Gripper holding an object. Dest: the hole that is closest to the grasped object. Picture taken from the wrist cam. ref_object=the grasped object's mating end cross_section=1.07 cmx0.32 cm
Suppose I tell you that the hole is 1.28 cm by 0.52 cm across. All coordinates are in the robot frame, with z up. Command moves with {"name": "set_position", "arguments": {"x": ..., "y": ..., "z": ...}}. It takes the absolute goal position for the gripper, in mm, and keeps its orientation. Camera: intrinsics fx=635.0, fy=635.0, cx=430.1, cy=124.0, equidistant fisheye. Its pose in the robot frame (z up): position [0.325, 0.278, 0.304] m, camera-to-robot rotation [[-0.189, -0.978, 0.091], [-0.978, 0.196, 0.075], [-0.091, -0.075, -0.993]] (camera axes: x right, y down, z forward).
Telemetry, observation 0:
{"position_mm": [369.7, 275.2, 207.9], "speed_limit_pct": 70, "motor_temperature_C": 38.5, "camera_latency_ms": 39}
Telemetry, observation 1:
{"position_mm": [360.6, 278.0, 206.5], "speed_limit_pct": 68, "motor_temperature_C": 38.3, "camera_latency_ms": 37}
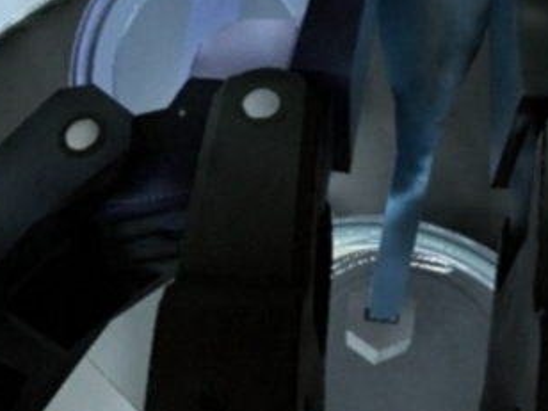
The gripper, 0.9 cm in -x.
{"name": "set_position", "arguments": {"x": 351.6, "y": 278.0, "z": 206.5}}
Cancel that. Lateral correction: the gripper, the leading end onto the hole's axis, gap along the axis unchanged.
{"name": "set_position", "arguments": {"x": 363.9, "y": 277.3, "z": 204.9}}
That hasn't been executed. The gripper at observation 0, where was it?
[369.7, 275.2, 207.9]
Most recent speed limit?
68%
